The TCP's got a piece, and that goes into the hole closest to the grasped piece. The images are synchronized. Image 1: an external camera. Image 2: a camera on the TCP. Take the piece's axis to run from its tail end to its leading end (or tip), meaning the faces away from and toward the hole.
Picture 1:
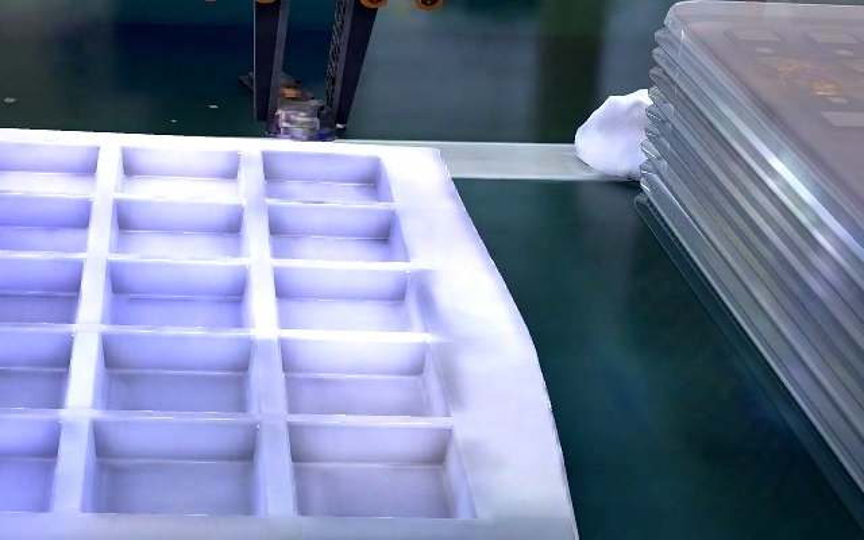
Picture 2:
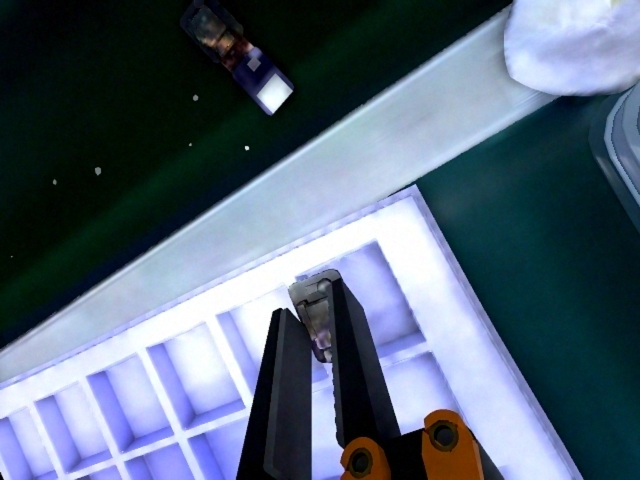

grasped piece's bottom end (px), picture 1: (301, 122)
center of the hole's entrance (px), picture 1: (325, 174)
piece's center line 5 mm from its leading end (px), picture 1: (302, 110)
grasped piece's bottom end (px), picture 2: (328, 316)
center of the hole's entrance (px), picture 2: (357, 307)
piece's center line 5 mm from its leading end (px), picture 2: (325, 319)
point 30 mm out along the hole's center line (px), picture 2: (347, 327)
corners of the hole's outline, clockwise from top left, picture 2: (294, 276), (376, 237), (427, 340), (340, 373)
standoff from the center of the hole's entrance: 18.6 mm
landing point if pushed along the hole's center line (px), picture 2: (336, 305)
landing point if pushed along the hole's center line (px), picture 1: (299, 169)
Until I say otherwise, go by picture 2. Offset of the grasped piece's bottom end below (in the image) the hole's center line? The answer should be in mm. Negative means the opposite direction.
-0.3
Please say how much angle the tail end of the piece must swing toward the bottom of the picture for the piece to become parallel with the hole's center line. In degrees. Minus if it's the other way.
-1
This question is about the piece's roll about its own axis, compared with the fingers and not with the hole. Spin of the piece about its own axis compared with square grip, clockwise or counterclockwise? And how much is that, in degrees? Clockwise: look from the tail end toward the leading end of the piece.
clockwise, 5 degrees
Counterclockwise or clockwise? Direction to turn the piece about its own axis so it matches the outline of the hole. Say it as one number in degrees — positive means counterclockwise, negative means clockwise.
4
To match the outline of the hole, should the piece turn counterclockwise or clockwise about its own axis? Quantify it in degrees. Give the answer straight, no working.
counterclockwise, 4 degrees
